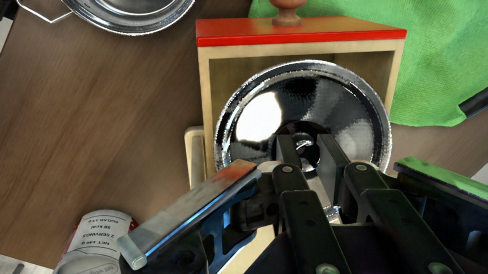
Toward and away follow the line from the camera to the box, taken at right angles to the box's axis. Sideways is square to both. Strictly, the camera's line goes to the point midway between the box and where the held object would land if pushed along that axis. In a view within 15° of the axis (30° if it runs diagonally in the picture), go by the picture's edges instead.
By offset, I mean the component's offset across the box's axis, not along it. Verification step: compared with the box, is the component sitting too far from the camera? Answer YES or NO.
NO
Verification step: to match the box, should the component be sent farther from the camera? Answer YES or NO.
YES
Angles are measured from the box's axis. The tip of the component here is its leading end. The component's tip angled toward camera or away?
away
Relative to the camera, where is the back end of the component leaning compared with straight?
Toward the camera
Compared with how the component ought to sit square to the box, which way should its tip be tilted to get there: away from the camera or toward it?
Toward it
